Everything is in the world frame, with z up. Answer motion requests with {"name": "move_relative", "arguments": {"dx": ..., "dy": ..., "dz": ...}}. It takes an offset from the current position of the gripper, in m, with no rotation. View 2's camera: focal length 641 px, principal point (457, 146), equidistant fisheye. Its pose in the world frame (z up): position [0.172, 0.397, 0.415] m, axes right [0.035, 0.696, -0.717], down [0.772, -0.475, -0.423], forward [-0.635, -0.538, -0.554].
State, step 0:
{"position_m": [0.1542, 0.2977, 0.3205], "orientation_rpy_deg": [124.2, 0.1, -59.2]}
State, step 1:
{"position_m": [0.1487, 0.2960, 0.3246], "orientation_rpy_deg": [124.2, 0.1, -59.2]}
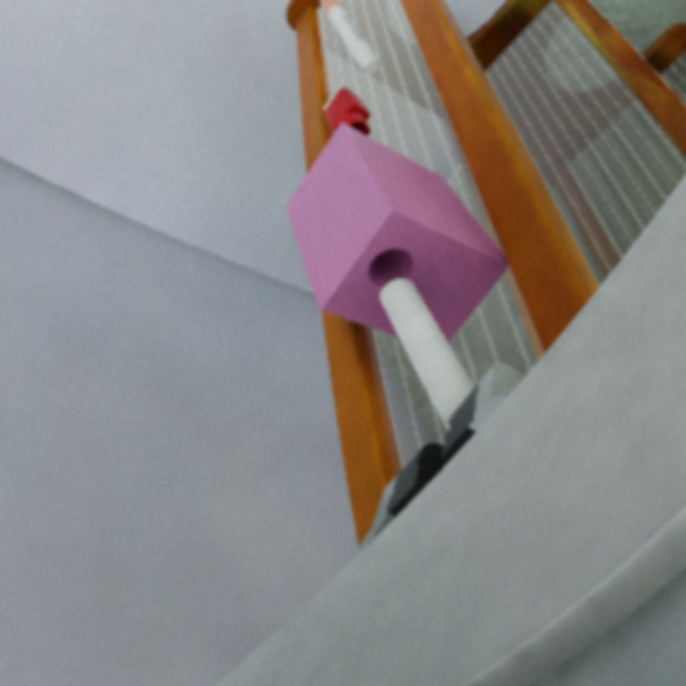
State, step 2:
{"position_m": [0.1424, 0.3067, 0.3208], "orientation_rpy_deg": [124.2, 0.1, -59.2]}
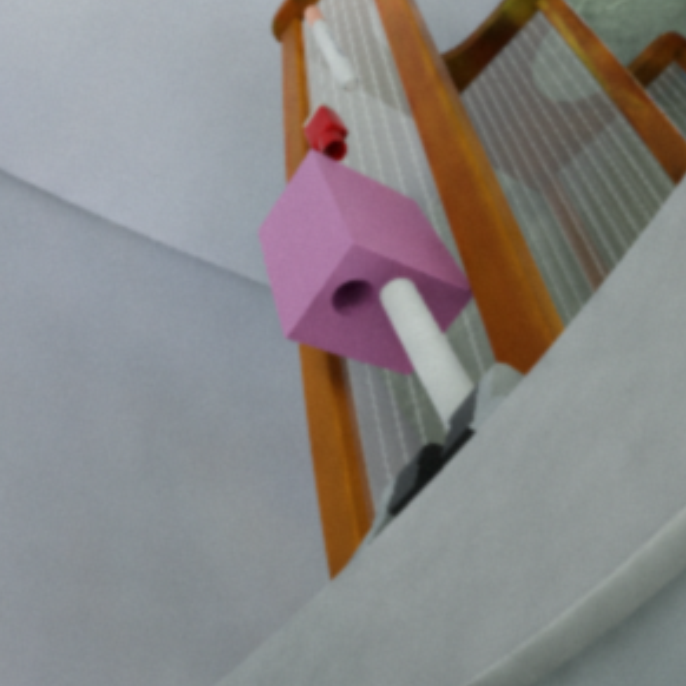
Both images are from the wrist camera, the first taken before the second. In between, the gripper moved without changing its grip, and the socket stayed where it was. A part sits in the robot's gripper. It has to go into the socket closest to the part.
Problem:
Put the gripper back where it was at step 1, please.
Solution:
{"name": "move_relative", "arguments": {"dx": 0.0063, "dy": -0.0107, "dz": 0.0038}}

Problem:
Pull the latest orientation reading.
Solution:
[124.2, 0.1, -59.2]

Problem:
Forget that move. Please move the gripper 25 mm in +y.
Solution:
{"name": "move_relative", "arguments": {"dx": 0.0000, "dy": 0.0250, "dz": 0.0000}}
